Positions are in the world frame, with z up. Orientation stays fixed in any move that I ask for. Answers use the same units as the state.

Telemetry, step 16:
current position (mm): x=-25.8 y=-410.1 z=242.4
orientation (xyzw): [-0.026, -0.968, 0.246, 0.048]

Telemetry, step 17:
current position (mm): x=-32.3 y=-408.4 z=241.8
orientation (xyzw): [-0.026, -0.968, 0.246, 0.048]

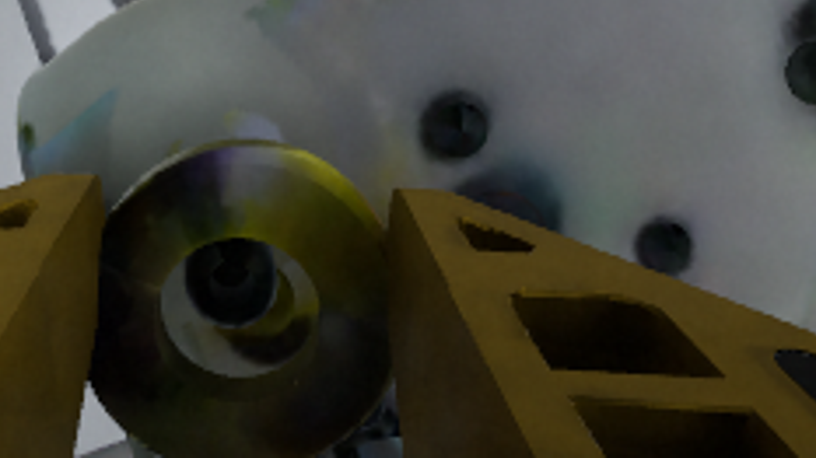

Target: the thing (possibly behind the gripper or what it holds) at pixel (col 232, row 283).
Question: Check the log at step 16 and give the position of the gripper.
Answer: x=-25.8 y=-410.1 z=242.4

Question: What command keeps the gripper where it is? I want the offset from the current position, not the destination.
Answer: x=0.0 y=0.0 z=0.0

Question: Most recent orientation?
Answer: [-0.026, -0.968, 0.246, 0.048]
